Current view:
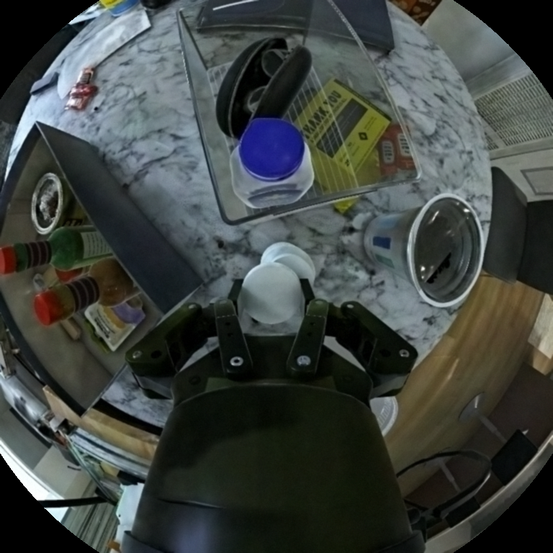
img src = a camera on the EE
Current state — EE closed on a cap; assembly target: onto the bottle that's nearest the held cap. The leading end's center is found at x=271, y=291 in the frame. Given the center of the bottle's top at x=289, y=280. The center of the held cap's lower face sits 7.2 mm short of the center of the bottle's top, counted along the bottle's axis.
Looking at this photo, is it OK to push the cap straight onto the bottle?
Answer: Not yet. Swing the cap's back end 3° toward the top of the picture, pivoting on its leading end. Move the cap 14.7 mm to the right and 6.7 mm toward the top of the picture. Then guide it straight on.

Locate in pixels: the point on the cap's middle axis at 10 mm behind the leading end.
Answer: x=271, y=295

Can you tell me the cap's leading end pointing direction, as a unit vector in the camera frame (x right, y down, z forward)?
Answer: [-0.03, -0.26, 0.97]

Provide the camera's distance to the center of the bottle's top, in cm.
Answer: 18.3 cm

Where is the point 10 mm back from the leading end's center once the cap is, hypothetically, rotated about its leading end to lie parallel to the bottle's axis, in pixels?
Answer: x=271, y=294

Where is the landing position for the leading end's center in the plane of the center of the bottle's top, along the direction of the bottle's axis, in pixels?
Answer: x=271, y=288
